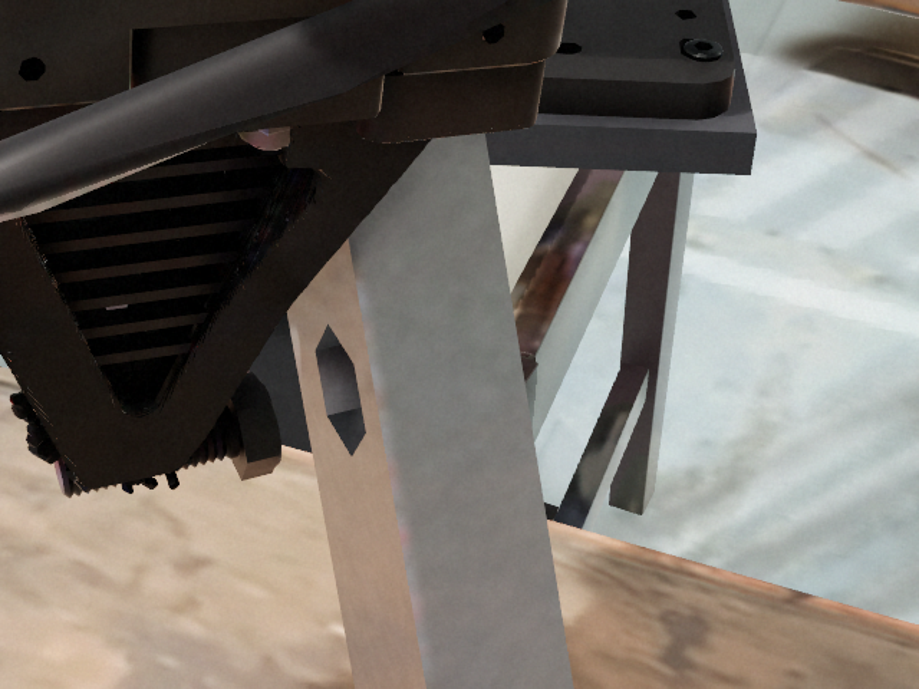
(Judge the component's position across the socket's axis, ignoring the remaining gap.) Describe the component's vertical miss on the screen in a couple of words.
Too far down
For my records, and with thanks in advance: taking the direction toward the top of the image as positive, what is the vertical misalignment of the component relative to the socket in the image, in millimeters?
-1.9 mm
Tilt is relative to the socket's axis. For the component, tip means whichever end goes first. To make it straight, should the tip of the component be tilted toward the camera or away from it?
The tip should be tilted 2.0° away from the camera.
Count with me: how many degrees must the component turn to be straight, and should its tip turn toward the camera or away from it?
2.0 degrees, away from the camera.
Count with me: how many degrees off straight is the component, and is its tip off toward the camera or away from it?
2.0 degrees, toward the camera.
